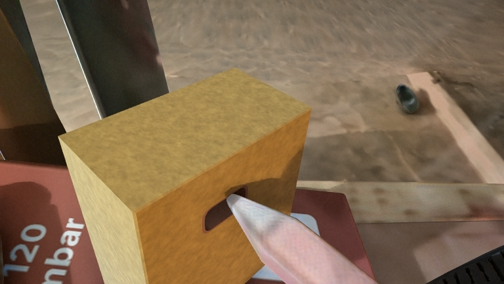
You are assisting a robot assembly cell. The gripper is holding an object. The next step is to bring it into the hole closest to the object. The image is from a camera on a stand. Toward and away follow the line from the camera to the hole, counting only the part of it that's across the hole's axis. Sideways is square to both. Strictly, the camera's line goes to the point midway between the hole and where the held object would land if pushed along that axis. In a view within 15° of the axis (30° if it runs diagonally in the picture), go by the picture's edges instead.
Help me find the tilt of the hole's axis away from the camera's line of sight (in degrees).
61.6°
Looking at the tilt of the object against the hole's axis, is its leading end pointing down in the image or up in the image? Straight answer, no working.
Up
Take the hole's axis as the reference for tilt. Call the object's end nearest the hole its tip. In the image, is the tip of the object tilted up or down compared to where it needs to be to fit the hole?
up
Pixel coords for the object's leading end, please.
(229, 196)
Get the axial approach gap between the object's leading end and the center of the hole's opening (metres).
0.004 m
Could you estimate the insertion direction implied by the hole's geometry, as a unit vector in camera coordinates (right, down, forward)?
[-0.72, -0.46, 0.52]
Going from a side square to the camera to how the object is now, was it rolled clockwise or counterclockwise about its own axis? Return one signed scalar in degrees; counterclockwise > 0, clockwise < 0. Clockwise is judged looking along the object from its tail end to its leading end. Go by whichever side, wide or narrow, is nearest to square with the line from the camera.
-25.1
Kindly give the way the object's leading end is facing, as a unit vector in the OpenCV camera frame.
[-0.73, -0.53, 0.43]
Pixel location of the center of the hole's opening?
(226, 208)
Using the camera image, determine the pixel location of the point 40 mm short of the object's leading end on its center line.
(328, 280)
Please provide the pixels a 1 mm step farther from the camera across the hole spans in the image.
1.3
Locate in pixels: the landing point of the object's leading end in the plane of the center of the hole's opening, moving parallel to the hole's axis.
(221, 191)
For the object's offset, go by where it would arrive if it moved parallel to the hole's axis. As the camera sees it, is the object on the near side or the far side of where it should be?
the near side
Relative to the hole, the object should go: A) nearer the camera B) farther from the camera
B
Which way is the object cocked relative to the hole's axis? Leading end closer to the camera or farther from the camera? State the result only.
Closer
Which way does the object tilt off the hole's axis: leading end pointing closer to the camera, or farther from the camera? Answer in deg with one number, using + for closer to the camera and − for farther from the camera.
+5.8
